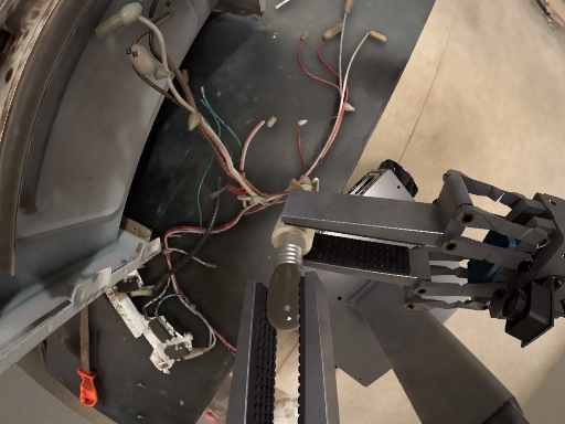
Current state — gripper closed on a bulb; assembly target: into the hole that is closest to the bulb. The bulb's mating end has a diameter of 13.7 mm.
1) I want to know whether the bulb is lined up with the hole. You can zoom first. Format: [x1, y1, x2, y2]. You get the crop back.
[220, 200, 380, 360]
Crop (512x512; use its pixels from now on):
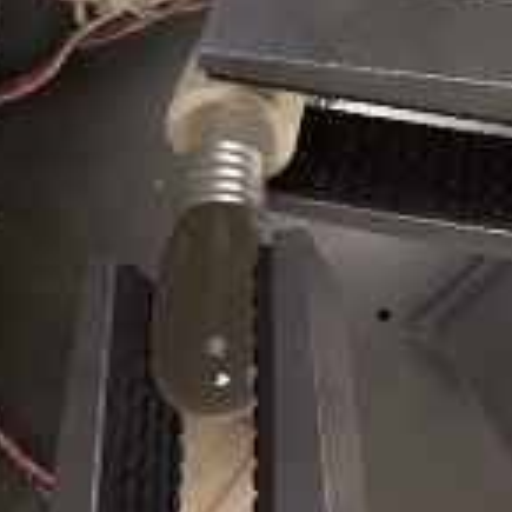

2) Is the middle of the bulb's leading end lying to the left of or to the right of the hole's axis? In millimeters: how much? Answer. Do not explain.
left, 1 mm

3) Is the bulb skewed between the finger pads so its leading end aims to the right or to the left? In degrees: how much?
left, 0.5°

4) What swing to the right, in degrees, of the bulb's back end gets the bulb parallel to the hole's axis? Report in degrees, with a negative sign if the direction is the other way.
-12.2

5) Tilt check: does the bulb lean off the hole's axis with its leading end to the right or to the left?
left

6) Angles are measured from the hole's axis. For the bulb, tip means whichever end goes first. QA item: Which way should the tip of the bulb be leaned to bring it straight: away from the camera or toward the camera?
The tip should be leaned 5.4° away from the camera.

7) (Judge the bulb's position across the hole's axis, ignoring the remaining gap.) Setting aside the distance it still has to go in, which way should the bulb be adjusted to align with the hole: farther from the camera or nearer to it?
Farther

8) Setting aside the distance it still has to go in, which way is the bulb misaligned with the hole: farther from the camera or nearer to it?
Nearer
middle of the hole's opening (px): (228, 138)
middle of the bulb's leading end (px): (222, 140)
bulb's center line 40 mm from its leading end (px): (213, 376)
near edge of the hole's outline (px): (238, 105)
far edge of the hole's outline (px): (218, 168)
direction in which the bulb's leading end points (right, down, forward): [0.05, -0.71, 0.70]
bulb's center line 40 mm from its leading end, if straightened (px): (154, 351)
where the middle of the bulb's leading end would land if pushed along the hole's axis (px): (226, 129)
